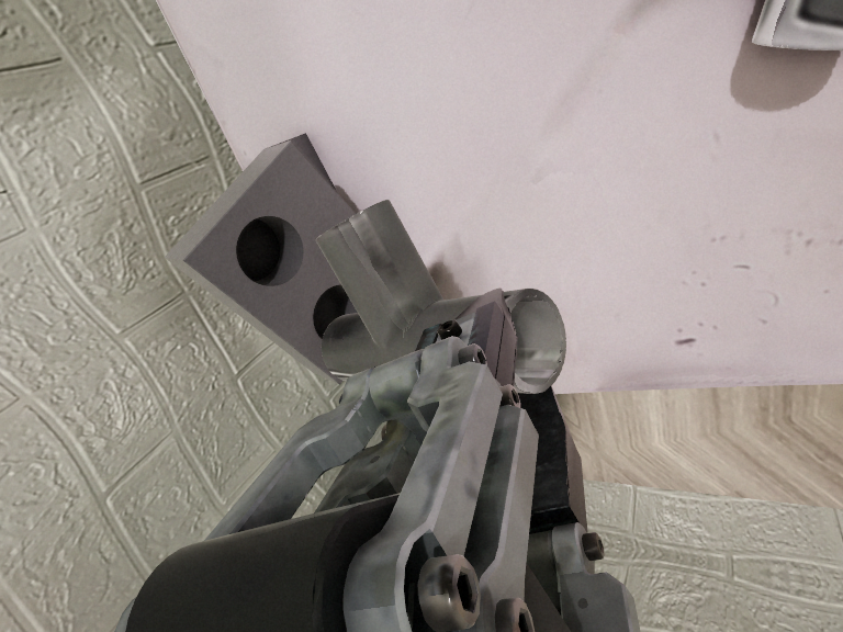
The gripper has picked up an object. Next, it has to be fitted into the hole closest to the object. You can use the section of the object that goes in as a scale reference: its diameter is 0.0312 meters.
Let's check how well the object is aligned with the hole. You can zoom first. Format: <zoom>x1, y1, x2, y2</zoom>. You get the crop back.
<zoom>200, 140, 480, 420</zoom>
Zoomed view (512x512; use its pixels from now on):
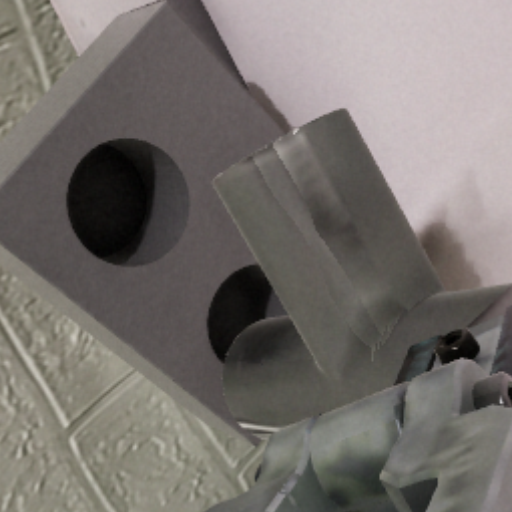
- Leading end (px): (277, 378)
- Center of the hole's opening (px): (258, 320)
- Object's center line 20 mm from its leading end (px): (320, 377)
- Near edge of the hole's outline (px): (210, 305)
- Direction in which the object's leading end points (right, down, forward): [-0.62, 0.07, 0.78]
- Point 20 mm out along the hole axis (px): (296, 330)
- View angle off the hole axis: 32 degrees
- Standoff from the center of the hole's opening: 32 mm
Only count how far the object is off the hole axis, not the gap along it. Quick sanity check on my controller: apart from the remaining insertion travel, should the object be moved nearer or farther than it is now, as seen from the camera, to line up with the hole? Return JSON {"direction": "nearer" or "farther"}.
{"direction": "farther"}
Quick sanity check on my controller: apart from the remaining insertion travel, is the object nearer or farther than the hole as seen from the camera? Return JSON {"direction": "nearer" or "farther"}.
{"direction": "nearer"}
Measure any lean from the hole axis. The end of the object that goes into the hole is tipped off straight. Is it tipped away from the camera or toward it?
away
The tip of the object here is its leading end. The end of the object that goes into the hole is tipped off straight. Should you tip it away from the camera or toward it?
toward
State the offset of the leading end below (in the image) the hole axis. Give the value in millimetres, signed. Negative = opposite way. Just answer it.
14
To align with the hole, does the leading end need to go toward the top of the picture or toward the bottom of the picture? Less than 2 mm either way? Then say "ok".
Up
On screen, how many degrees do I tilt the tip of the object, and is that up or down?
11°, up
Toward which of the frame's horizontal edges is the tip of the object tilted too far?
Toward the bottom edge
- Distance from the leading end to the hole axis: 17 mm
